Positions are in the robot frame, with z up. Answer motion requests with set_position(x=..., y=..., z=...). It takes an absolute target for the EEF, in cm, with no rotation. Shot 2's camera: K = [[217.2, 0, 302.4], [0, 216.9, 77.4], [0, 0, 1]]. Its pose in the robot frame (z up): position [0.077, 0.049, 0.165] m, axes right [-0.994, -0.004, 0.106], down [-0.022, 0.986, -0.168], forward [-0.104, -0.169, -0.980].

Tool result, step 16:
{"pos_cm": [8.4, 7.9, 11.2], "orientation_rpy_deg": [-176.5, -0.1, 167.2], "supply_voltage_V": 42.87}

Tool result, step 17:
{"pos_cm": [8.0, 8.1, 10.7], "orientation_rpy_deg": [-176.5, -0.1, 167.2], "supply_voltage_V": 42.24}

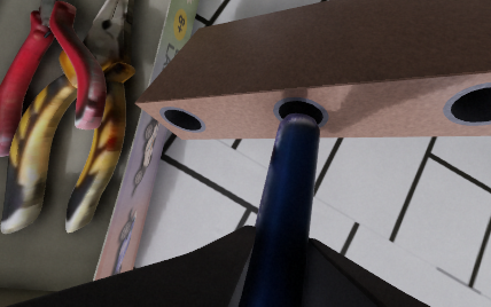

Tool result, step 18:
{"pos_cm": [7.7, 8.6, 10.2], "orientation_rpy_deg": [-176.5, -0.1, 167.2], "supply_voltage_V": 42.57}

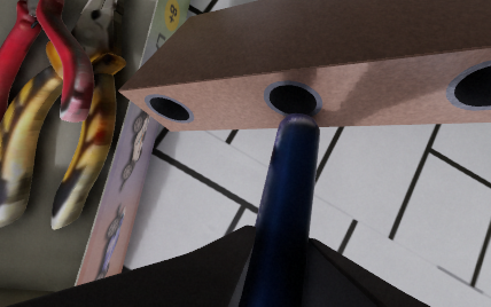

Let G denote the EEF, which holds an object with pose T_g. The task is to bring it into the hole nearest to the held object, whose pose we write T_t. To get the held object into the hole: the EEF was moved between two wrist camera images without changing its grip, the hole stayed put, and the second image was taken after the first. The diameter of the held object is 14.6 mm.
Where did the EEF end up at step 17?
[8.0, 8.1, 10.7]
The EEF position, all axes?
[7.7, 8.6, 10.2]
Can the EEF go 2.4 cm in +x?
set_position(x=10.1, y=8.6, z=10.2)
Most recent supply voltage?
42.57 V
